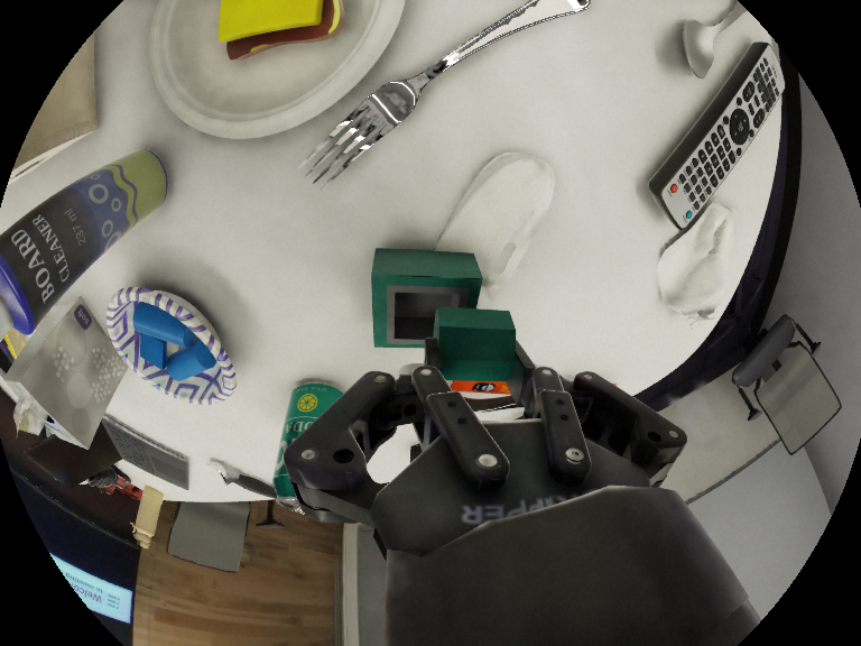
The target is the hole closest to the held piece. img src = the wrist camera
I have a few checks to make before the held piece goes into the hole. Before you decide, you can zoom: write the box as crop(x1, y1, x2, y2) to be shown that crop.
crop(340, 220, 570, 450)
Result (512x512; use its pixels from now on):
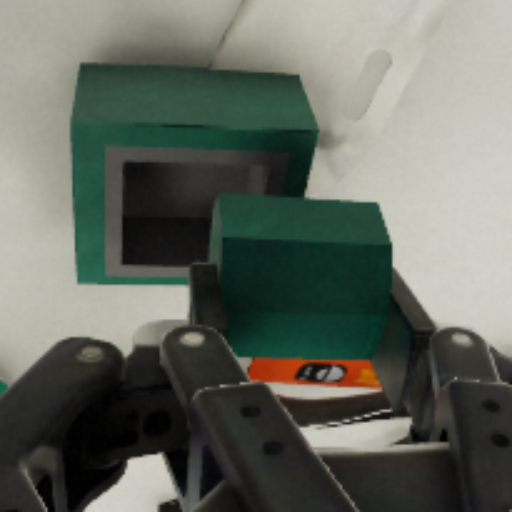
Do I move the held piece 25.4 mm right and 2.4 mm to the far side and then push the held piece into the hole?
No. That move goes the wrong way. Swing the held piece's tail end 3° right and 2° to the far side, pivoting on its leading end. Shift the held piece 25.4 mm left and 2.4 mm to the far side. Then push it straight in.
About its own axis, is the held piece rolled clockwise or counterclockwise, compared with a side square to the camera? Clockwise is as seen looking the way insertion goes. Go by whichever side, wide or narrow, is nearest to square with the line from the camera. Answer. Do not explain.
clockwise
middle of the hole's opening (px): [191, 218]
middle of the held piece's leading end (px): [284, 229]
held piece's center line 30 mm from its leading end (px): [297, 308]
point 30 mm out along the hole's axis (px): [198, 293]
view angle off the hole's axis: 41°
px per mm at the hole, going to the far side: 2.6
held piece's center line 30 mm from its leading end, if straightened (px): [303, 311]
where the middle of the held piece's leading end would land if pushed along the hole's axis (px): [276, 198]
